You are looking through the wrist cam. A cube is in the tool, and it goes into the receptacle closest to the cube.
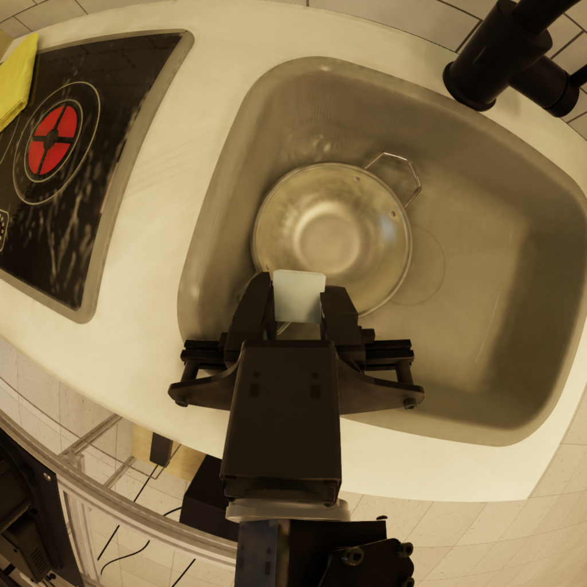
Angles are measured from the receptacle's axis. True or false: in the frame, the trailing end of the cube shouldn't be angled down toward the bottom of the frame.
True
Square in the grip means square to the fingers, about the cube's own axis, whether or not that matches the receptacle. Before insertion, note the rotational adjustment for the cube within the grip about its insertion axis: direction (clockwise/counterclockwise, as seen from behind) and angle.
Counterclockwise, 5°
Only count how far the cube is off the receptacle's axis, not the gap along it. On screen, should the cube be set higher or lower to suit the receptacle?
higher
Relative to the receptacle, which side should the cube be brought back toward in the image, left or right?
Right
